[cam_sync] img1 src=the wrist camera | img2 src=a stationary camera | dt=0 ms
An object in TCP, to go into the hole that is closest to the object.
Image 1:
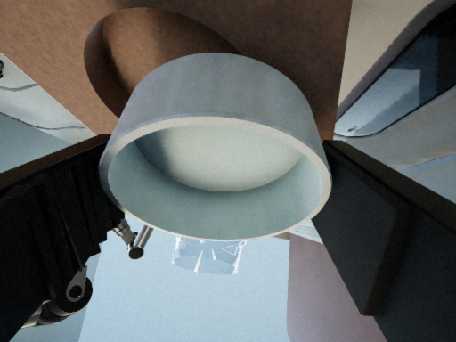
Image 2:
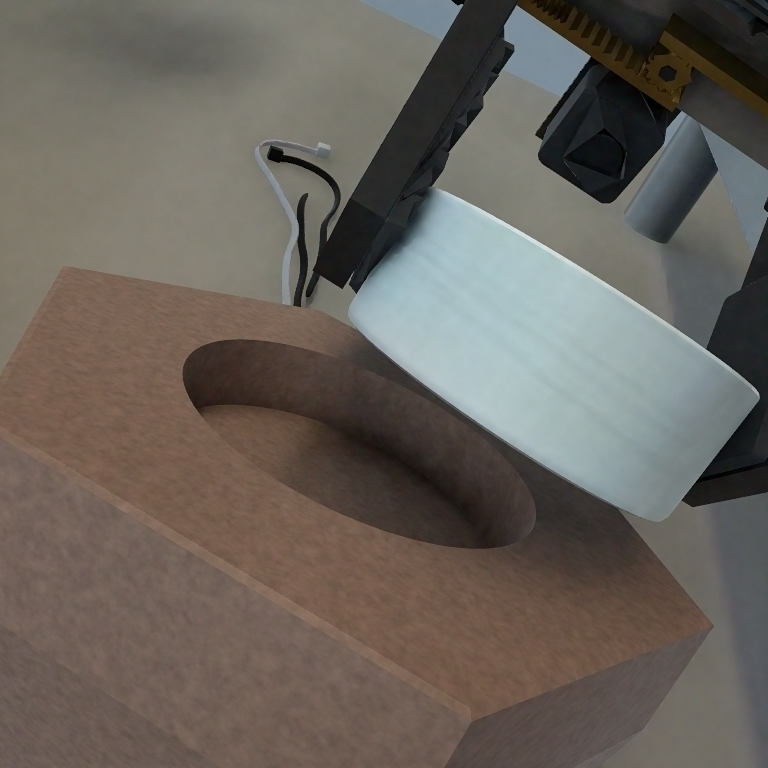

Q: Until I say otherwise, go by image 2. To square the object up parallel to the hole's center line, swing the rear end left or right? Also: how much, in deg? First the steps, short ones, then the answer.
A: Leading end at (500, 413)
20 mm back along its center line: (561, 322)
If it were straight, that would be at (550, 318)
The difference has a component of 12.9 px right
At about 5.6 px/mm, that's 12.9 / 5.6 = 2.3 mm
Its rear end leans asin(2.3 / 20) = 7° that way, so its leading end points left
Answer: Left, 7°
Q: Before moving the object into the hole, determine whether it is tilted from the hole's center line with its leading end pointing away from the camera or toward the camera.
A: Toward
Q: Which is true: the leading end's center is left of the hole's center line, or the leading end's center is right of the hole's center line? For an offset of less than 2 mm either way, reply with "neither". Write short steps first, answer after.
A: Leading end at (500, 413), hole at (365, 430)
Gap along the axis ≈ 14.5 mm
Pushed straight in, it lands at (466, 477)
Its miss has a component of 111.1 px right
Scale that way ≈ 5.25 px/mm
Offset = 111.1 / 5.25 = 21.2 mm
Answer: Right
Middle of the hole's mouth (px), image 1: (176, 102)
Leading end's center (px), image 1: (220, 139)
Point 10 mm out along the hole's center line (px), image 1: (169, 120)
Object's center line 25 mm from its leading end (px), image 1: (215, 195)
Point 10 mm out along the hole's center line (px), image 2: (387, 384)
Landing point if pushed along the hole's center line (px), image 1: (226, 111)
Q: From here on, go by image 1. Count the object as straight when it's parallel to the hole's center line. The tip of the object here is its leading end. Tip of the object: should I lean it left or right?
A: Right.
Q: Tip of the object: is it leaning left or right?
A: Left.
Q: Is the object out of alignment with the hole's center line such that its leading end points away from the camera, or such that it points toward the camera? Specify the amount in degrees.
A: Away, 10°
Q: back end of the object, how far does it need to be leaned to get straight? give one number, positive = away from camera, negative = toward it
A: +10°
